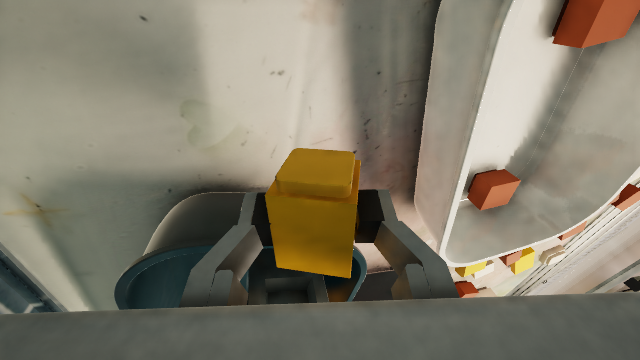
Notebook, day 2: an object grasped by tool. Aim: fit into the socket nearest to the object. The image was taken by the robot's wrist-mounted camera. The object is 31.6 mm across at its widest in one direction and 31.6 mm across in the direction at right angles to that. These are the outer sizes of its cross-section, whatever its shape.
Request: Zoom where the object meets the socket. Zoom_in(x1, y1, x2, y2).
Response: zoom_in(170, 100, 430, 360)
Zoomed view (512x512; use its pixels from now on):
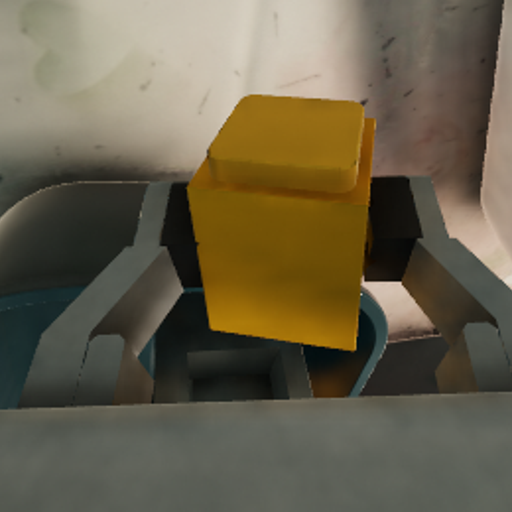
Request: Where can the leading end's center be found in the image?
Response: (294, 284)
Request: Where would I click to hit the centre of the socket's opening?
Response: (240, 395)
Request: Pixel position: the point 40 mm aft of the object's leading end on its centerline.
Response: (291, 140)
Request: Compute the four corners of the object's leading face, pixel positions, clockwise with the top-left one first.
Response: (247, 233), (364, 247), (355, 351), (209, 329)
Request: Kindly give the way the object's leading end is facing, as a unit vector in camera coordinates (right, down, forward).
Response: [0.01, 0.85, 0.53]
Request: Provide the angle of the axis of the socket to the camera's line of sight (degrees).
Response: 29°
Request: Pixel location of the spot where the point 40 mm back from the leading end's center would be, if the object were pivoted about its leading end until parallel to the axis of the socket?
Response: (342, 150)
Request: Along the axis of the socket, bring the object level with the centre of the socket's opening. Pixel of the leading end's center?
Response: (246, 416)
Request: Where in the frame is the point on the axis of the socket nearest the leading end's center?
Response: (283, 263)
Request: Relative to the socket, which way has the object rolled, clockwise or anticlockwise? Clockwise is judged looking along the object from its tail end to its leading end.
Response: clockwise
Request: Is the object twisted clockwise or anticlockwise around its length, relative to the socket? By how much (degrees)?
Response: clockwise, 23°
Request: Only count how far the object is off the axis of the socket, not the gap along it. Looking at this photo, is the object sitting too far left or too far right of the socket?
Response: It's sitting too far right.
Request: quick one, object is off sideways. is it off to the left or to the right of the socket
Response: to the right
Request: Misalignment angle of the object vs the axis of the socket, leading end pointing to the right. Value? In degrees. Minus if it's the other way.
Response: +15
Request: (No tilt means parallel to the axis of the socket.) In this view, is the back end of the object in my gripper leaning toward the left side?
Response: Yes
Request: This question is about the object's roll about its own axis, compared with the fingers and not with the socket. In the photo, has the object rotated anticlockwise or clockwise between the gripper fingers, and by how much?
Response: It has rotated 12° clockwise between the fingers.
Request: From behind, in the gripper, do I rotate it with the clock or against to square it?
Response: against
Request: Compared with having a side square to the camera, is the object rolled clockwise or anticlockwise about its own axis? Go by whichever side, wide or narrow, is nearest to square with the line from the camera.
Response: clockwise
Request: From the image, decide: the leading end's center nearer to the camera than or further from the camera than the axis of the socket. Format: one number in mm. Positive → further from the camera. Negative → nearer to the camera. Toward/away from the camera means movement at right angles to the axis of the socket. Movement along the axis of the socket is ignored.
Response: -5
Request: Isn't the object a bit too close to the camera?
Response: Yes
